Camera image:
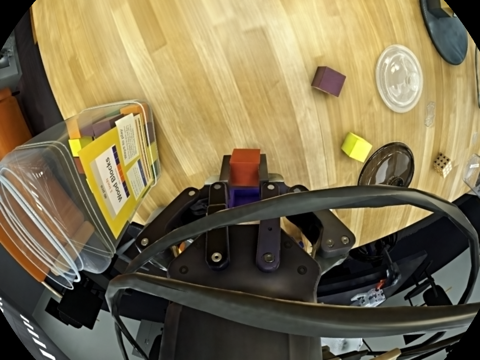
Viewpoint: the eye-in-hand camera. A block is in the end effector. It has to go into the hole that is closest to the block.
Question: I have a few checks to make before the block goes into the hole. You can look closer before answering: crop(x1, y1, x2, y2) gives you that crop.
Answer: crop(190, 140, 290, 240)
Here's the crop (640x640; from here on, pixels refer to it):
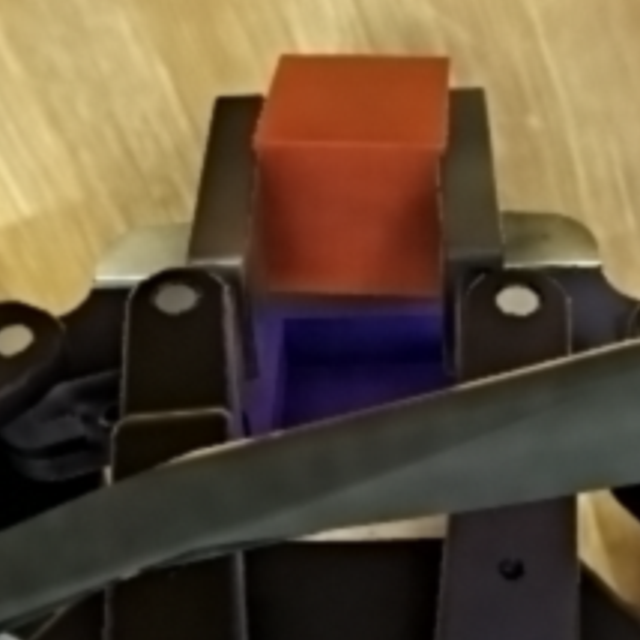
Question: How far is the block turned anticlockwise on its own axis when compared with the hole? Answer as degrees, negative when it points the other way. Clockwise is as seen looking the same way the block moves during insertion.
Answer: -5
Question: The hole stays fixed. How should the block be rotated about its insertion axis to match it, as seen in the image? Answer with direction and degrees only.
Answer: counterclockwise 5 degrees
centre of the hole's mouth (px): [367, 369]
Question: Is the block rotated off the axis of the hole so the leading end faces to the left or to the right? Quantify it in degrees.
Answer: 0°
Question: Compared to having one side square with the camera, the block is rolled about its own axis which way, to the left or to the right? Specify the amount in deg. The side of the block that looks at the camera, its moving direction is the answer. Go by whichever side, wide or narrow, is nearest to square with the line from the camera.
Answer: 7° left
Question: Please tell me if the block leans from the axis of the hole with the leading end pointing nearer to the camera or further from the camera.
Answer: further
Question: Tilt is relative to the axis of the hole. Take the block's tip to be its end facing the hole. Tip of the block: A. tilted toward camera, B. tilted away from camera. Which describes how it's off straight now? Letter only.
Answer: B
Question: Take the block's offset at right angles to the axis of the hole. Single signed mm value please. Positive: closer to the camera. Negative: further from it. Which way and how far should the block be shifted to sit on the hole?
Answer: -3
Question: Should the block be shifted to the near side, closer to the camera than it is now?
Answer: No
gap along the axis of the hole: 26 mm
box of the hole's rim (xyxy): [270, 314, 464, 431]
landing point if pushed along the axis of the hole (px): [368, 379]
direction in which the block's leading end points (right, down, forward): [0.05, 0.80, 0.60]
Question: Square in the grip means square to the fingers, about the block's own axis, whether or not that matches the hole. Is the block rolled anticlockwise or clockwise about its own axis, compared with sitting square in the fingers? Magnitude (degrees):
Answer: 5° clockwise
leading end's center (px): [362, 242]
